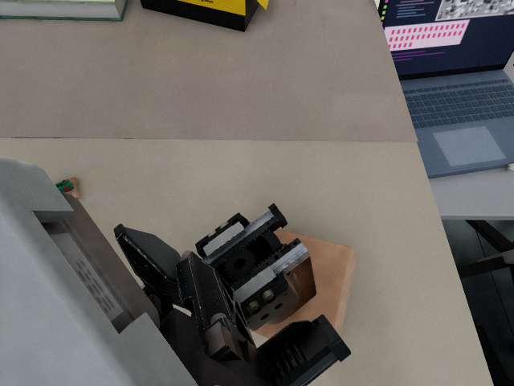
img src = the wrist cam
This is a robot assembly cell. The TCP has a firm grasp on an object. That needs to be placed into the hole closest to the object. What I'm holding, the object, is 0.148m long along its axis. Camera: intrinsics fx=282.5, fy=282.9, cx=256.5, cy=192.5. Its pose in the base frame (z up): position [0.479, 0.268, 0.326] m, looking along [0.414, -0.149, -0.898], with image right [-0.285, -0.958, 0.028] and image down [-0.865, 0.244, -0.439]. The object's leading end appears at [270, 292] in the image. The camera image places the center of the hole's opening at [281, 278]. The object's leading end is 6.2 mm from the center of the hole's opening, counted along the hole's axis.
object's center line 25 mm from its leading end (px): [260, 283]
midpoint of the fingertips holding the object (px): [173, 265]
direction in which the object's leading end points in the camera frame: [0.32, 0.53, 0.79]
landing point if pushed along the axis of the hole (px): [273, 291]
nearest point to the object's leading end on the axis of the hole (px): [279, 278]

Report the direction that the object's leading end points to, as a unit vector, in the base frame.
[-0.22, -0.29, -0.93]

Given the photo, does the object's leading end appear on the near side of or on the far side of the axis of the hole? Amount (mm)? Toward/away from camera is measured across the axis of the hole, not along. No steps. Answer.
7.5 mm to the far side

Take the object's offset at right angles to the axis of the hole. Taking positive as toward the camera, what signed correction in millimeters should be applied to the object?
+7.5 mm

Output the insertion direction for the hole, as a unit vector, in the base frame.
[0.00, -0.44, -0.90]

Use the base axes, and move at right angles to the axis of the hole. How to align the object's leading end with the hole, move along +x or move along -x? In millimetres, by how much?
7.7 mm +x

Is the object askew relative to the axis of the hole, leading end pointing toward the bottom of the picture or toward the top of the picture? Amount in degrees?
15° down

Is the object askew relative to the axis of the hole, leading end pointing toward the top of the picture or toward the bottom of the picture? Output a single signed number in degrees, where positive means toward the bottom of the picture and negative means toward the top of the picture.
+15

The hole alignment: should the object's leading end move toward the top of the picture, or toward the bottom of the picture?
up

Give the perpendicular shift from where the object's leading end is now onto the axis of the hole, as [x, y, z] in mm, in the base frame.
[7.7, -9.5, 4.6]

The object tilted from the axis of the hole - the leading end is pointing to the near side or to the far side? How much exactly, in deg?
4° to the far side

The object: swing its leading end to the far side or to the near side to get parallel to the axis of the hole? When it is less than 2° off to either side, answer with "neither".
near side
